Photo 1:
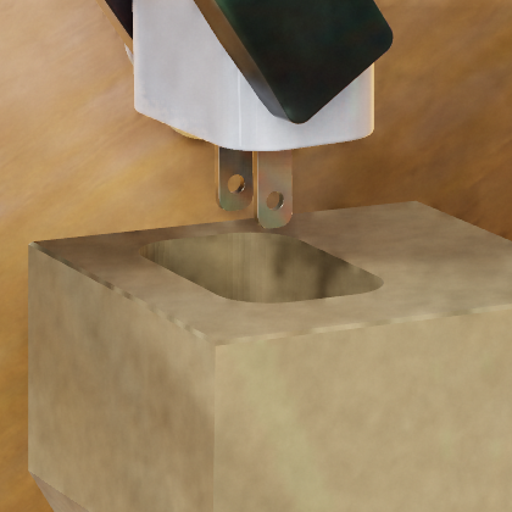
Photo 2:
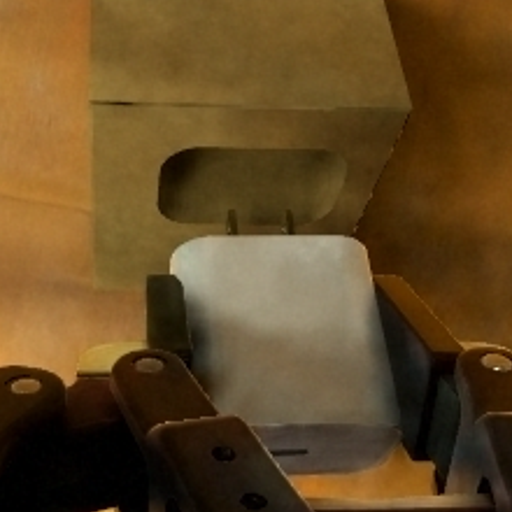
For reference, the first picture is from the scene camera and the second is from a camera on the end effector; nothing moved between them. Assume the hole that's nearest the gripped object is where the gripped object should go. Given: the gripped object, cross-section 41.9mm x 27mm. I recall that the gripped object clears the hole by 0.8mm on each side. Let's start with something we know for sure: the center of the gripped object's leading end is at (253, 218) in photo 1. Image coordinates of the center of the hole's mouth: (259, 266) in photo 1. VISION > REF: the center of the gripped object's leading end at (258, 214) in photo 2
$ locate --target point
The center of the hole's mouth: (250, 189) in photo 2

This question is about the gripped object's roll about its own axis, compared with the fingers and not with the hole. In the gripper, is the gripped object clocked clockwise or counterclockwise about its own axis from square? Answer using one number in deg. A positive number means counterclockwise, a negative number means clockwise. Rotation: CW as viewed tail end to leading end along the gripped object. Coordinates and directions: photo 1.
+1
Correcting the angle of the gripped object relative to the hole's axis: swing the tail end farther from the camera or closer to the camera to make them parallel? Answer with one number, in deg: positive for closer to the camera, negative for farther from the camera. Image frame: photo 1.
-1
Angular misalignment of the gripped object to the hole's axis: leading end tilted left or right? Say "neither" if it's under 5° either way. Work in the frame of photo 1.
neither
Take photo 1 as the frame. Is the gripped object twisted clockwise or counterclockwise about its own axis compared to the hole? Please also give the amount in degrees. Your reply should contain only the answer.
2° counterclockwise
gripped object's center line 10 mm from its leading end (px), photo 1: (253, 157)
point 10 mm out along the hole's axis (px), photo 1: (260, 205)
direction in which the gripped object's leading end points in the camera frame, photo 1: [0.00, 0.96, 0.27]
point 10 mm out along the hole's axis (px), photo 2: (254, 223)
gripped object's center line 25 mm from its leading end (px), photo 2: (269, 306)
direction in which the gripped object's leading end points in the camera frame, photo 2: [-0.04, -0.84, 0.54]
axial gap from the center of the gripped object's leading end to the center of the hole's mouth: 8 mm
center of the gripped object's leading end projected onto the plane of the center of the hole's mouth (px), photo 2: (254, 187)
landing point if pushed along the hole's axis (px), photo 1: (252, 265)
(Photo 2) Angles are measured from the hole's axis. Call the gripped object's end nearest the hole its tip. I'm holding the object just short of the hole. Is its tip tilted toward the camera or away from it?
Away from the camera.
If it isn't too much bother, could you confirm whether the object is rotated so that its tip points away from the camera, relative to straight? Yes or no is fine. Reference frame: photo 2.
Yes
